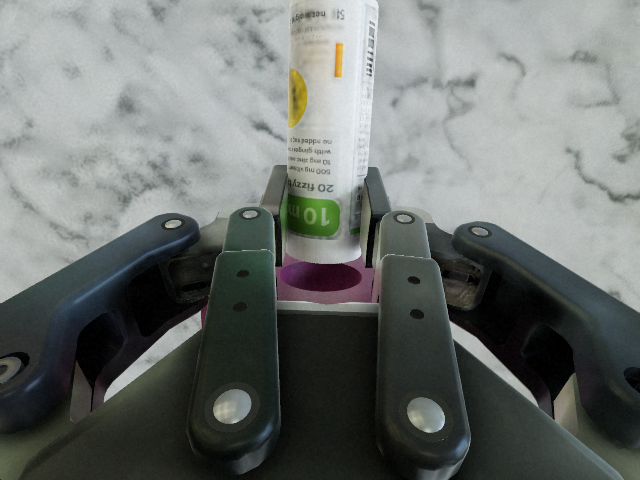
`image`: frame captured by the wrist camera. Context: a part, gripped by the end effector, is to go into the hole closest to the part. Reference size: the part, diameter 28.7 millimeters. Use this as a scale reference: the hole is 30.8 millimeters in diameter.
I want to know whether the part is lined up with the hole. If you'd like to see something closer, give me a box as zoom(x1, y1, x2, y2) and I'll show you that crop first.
zoom(80, 0, 470, 390)
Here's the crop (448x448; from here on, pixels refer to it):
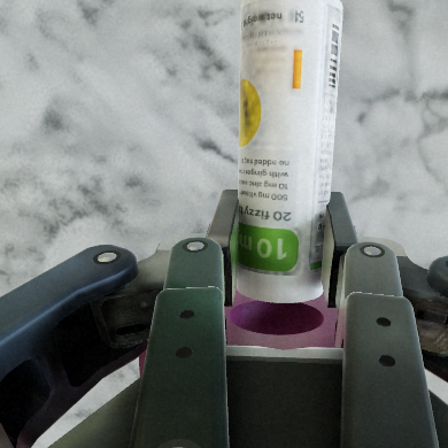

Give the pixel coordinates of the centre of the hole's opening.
(276, 315)

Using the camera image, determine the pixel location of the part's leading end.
(279, 288)

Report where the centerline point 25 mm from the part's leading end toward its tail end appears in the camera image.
(283, 212)

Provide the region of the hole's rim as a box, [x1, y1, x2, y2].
[228, 299, 323, 335]

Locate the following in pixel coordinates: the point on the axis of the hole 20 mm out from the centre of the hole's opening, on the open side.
(278, 255)

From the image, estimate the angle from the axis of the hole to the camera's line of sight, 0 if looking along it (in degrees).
68

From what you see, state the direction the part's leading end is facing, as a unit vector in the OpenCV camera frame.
[-0.04, 0.96, 0.28]

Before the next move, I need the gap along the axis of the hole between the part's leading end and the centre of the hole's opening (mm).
7.6

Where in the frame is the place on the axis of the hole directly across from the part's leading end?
(277, 293)

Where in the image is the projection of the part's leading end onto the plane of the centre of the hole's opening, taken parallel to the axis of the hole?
(279, 309)

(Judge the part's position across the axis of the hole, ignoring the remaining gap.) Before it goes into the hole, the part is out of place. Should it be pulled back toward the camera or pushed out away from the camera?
Pulled back

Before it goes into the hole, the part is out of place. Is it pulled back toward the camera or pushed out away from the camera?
Pushed out

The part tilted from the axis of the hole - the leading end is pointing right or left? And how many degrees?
0 degrees
